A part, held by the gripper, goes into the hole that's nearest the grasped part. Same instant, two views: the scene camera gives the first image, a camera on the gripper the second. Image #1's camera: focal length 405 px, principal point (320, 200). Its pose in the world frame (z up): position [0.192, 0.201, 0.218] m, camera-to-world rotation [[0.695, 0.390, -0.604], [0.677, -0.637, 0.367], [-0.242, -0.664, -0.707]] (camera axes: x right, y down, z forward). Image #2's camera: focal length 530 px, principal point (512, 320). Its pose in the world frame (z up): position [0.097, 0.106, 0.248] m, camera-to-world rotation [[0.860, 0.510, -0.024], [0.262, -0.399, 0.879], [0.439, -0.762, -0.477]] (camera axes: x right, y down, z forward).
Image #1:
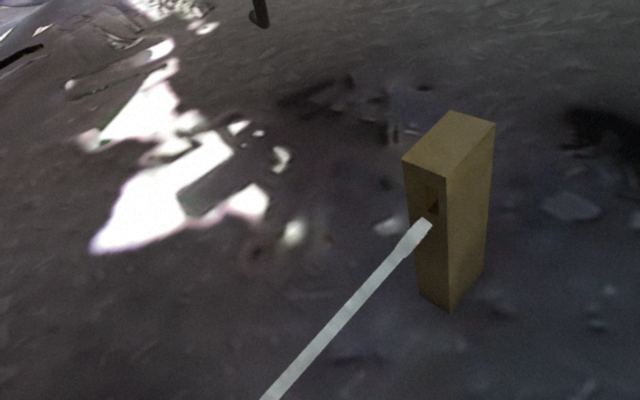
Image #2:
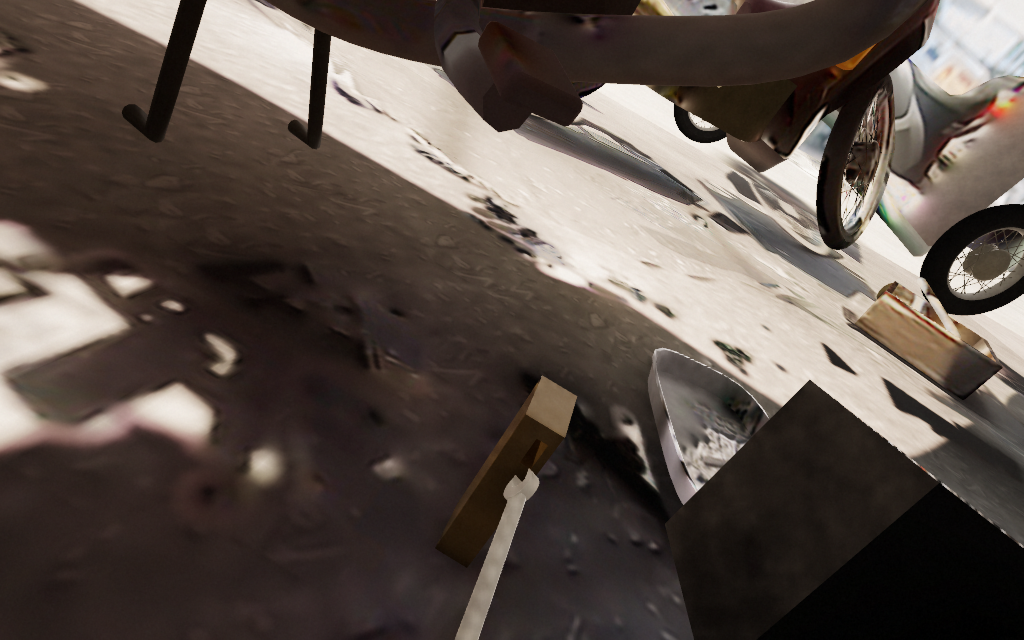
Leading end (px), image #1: (424, 225)
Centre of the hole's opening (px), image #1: (432, 200)
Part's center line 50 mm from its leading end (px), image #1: (337, 323)
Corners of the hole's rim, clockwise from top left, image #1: (424, 183), (437, 189), (439, 217), (426, 211)
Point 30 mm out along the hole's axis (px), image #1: (382, 255)
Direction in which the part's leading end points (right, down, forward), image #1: [0.68, -0.63, 0.37]
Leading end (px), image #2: (525, 475)
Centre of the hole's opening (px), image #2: (533, 454)
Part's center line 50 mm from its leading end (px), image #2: (491, 571)
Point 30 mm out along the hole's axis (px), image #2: (515, 503)
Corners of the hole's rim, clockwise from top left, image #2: (536, 438), (548, 445), (530, 469), (519, 462)
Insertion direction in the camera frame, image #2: [0.26, -0.40, 0.88]
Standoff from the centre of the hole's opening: 7 mm
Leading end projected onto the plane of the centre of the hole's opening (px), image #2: (529, 464)
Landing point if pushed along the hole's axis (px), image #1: (435, 212)
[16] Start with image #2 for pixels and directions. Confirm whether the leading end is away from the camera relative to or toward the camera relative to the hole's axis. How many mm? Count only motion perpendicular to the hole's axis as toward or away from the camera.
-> Away, 6 mm
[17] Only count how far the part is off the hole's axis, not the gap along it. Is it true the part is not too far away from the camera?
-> No
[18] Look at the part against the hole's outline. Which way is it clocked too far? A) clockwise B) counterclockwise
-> A
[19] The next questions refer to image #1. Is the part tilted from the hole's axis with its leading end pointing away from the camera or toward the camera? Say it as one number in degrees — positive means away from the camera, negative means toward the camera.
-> 0
